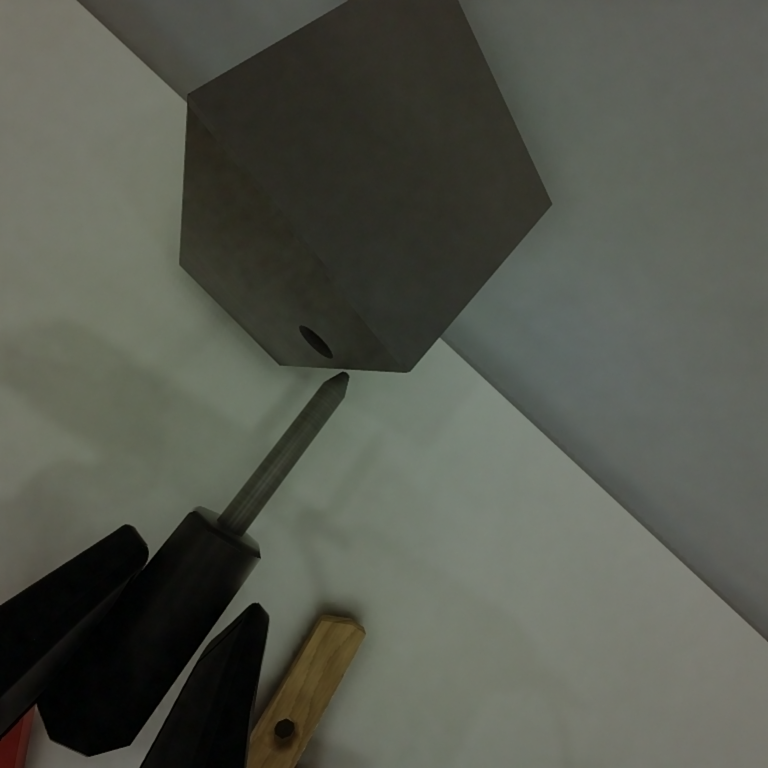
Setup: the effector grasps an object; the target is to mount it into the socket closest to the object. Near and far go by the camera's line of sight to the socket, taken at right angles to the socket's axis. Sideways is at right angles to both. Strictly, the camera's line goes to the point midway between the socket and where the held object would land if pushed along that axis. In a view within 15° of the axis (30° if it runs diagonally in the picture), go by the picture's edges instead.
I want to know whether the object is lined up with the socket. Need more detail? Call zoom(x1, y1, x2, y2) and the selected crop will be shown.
zoom(220, 300, 410, 490)
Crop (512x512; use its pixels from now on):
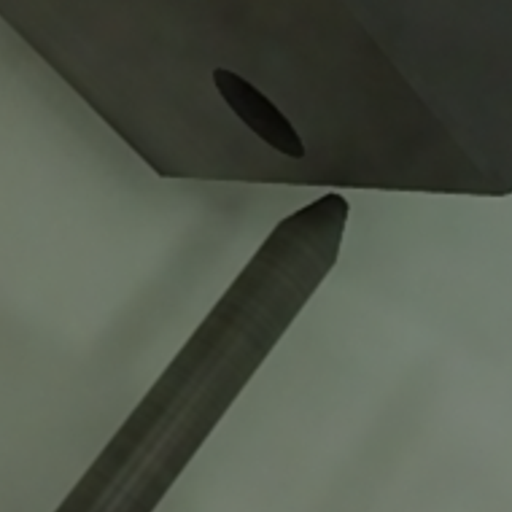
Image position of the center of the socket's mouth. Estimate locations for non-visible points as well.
x=258, y=114
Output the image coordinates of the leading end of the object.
x=341, y=198
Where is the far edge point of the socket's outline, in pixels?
x=249, y=127
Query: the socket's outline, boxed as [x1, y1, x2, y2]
[213, 68, 303, 157]
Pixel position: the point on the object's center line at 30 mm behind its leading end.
x=116, y=495
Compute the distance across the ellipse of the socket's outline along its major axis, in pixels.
124 px
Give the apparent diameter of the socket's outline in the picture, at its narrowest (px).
33 px
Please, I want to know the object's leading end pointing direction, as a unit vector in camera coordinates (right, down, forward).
[0.54, -0.77, 0.35]
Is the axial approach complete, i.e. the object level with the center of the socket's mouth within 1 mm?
yes
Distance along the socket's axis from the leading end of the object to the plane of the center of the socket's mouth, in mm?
0.4 mm
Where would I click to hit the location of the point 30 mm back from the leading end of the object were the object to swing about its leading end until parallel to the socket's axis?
x=87, y=471
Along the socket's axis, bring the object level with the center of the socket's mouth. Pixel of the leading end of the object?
x=344, y=194
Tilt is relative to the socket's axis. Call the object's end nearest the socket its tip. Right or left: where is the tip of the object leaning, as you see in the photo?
left
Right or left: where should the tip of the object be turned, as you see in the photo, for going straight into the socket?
right
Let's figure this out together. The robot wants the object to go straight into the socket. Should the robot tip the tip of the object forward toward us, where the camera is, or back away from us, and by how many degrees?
Forward toward us, 3 degrees.
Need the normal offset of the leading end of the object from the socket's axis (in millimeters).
10.1 mm
